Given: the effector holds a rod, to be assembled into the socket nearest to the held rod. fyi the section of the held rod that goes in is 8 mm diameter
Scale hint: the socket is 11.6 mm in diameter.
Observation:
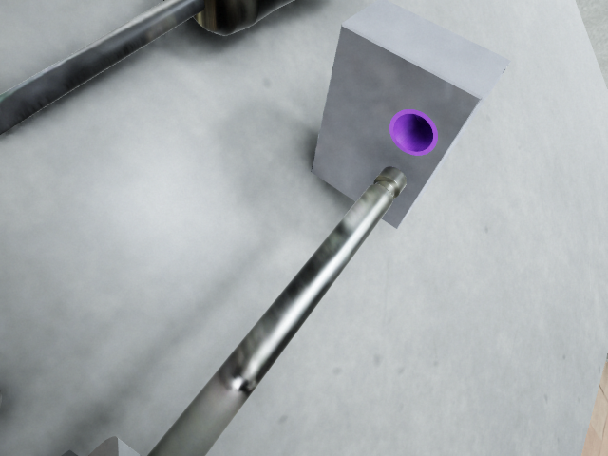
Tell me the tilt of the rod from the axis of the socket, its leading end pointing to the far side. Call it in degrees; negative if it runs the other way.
-0.1
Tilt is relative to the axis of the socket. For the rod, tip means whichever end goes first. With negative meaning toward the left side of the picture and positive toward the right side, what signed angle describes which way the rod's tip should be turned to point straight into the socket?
+1.8°
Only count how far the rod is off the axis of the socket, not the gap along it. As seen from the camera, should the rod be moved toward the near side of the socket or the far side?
near
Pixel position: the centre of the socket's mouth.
(412,133)
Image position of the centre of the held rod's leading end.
(394,177)
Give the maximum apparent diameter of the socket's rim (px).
42 px
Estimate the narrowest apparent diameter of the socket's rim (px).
35 px
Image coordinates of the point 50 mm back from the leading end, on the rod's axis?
(289,311)
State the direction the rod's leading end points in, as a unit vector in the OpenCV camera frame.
[0.58, -0.65, 0.49]
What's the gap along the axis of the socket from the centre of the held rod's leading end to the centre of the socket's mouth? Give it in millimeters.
8.3 mm
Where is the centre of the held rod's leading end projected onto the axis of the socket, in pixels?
(398,149)
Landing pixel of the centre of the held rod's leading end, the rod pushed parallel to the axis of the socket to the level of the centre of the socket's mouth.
(407,161)
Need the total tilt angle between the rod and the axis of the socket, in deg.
1.8°
